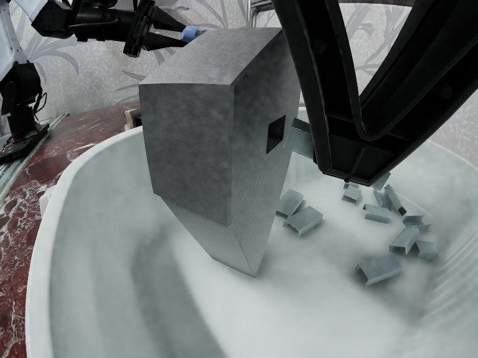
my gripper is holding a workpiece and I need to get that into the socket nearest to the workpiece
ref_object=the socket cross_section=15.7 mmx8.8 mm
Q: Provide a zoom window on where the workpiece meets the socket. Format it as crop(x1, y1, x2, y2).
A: crop(210, 80, 310, 180)
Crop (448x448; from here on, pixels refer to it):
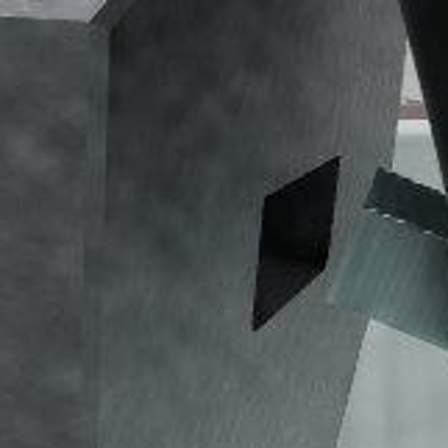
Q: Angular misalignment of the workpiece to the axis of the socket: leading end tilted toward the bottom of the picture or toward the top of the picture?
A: up
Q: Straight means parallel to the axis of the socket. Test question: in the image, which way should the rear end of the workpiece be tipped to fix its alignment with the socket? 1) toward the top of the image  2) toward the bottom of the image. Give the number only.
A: 1
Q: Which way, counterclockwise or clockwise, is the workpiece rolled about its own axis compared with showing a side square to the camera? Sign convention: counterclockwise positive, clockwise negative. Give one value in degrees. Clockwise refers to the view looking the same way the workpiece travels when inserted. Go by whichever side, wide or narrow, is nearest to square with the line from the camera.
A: 15
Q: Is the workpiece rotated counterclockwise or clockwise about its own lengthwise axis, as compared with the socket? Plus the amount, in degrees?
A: 3° clockwise
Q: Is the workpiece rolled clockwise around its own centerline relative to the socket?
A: yes
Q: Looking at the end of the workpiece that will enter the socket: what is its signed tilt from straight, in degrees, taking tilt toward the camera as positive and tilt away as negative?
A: 13°
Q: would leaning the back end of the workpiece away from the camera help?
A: no
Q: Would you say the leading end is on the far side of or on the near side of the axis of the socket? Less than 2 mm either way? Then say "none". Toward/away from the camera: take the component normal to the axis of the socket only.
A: near side
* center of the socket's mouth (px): [299, 237]
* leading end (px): [354, 228]
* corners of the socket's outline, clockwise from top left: [263, 197], [340, 153], [327, 267], [250, 337]
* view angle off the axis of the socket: 74°
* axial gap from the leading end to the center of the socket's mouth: 4 mm
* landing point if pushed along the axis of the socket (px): [288, 214]
